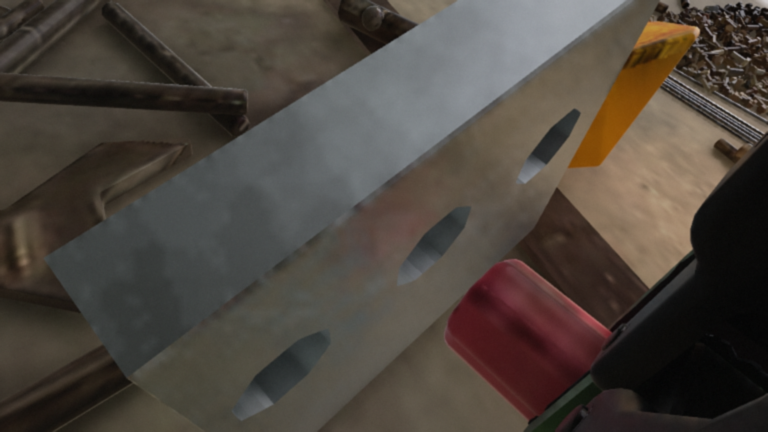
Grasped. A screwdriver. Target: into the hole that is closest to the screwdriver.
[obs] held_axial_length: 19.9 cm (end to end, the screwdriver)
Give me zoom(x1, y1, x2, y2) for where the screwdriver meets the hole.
zoom(330, 132, 630, 432)
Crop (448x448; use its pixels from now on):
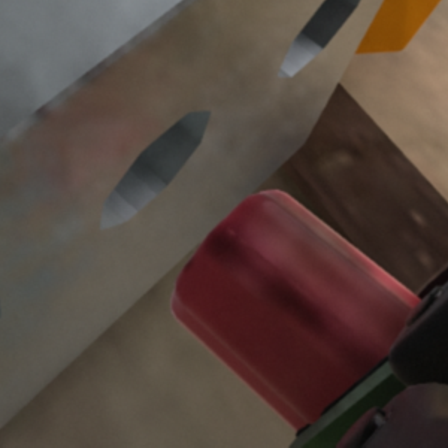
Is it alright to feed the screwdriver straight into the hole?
Not yet. Tilt the screwdriver's back end 2° down in the image and 2° away from the camera, pivoting on its leading end. Move the screwdriver 2.1 mm up in the image and 5.4 mm away from the camera. Then slide it straight in.
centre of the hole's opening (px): [155, 170]
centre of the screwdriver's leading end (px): [215, 243]
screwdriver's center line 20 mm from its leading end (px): [329, 340]
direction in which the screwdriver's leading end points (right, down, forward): [-0.70, -0.59, 0.39]
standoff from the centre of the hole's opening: 15.3 mm
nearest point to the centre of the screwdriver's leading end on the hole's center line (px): [228, 236]
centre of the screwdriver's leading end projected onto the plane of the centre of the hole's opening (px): [139, 174]
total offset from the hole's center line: 5.8 mm
